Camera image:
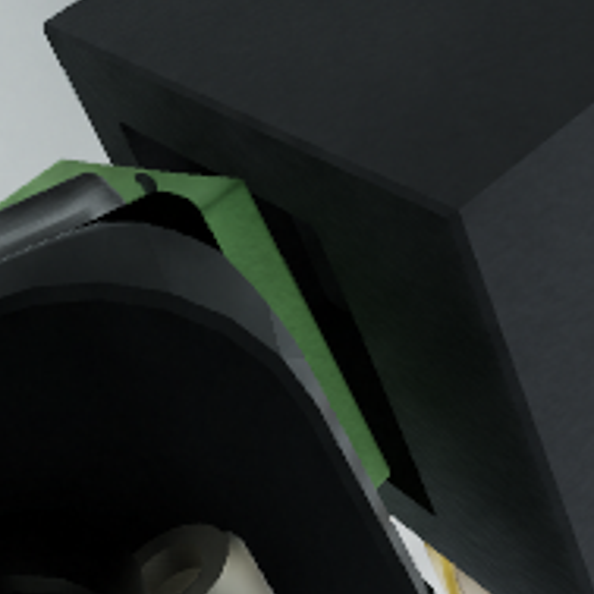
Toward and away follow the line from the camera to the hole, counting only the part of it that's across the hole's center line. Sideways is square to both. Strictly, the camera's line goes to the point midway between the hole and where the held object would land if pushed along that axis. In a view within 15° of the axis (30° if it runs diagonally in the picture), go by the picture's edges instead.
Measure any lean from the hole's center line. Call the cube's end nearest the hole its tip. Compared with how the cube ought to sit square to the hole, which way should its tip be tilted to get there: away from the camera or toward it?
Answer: Toward it

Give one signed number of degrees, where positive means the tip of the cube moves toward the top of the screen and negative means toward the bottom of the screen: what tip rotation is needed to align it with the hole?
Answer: -3

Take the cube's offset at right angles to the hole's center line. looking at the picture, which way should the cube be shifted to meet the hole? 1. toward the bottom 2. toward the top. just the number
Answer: 1

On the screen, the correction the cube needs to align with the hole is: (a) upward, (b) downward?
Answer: (b) downward

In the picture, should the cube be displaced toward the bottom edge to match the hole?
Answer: Yes

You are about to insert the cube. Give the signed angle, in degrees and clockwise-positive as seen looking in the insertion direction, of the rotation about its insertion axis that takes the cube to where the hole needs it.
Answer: +10°
